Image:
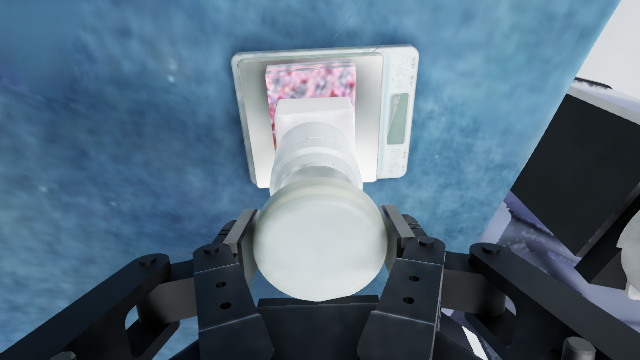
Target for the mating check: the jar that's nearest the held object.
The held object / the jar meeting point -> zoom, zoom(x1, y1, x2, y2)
zoom(180, 100, 410, 330)
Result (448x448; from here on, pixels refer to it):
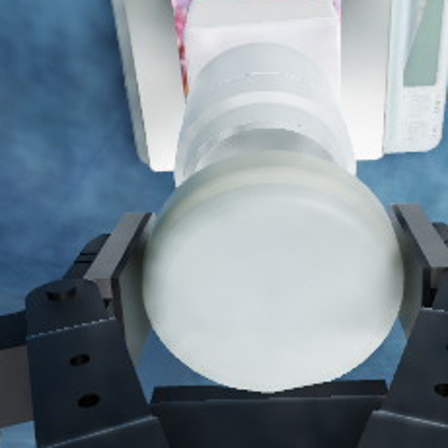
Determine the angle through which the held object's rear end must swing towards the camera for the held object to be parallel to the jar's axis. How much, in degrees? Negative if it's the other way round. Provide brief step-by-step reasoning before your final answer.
If it were straight, the held object would be seen about 40° from end-on
It's seen about 34° from end-on
Its rear end leans 40 - 34 = 6° towards the camera, so its leading end points away from the camera
So: -6
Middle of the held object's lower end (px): [272, 261]
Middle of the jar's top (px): [266, 196]
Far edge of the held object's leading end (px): [278, 358]
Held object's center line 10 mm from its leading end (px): [272, 289]
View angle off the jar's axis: 34°
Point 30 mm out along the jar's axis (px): [271, 274]
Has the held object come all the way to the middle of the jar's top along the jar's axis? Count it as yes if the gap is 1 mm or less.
No
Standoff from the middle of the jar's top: 26.2 mm
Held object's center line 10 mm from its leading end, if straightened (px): [274, 293]
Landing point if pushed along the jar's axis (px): [267, 195]
